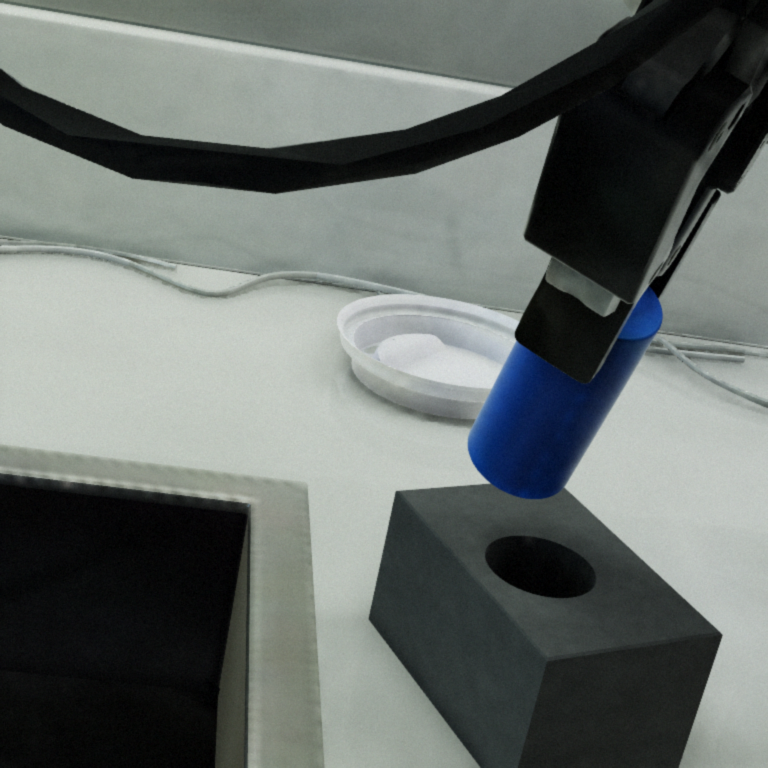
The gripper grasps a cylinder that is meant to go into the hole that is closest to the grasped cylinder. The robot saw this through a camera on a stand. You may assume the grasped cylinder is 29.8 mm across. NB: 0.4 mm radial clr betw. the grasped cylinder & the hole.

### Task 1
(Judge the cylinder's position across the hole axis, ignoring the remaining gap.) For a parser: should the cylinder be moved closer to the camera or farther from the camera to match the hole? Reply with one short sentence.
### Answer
It should be moved closer to the camera.

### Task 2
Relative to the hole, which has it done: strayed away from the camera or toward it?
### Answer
away

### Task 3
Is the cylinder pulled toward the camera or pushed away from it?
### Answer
pushed

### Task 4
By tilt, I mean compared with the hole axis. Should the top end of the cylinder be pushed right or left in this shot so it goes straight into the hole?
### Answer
Left.

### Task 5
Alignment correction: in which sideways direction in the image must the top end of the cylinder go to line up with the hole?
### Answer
Left

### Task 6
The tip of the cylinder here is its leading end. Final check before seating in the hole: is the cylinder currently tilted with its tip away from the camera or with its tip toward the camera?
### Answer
It is tilted with its tip 19° away from the camera.

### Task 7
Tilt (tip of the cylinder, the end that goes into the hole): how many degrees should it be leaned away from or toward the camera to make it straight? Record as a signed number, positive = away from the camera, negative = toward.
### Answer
-19°

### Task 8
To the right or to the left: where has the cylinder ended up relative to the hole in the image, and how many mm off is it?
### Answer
To the left, 13 mm
